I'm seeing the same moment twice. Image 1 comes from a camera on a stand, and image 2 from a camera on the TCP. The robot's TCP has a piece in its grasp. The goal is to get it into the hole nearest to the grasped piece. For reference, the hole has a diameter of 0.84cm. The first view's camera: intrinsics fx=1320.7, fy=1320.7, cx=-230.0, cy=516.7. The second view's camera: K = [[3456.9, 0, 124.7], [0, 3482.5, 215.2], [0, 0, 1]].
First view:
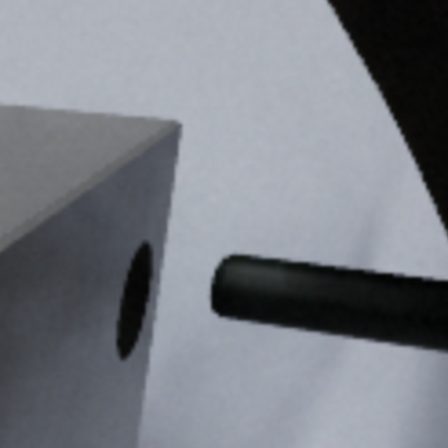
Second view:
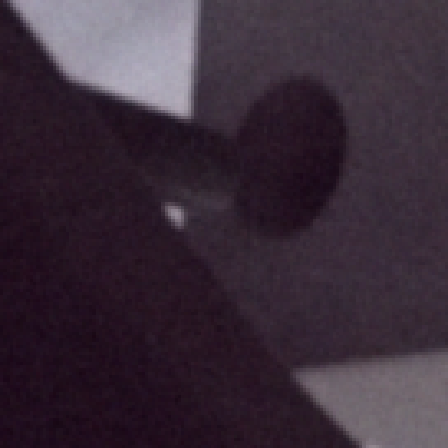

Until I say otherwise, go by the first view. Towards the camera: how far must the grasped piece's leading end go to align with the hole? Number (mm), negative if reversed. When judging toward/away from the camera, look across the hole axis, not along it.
-1.5
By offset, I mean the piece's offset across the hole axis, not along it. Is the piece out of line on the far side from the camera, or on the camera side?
On the camera side, 1.5 mm.
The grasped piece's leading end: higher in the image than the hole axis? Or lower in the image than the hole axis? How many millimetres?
higher, 2.0 mm
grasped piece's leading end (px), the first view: (214, 283)
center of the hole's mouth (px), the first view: (135, 301)
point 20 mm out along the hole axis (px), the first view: (443, 348)
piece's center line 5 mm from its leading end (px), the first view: (291, 294)
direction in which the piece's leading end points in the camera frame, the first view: [-0.87, -0.22, 0.44]
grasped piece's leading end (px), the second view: (219, 175)
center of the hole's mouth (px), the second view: (286, 158)
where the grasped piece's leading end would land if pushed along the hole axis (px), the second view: (295, 200)
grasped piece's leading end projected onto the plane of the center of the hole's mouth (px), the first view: (136, 272)
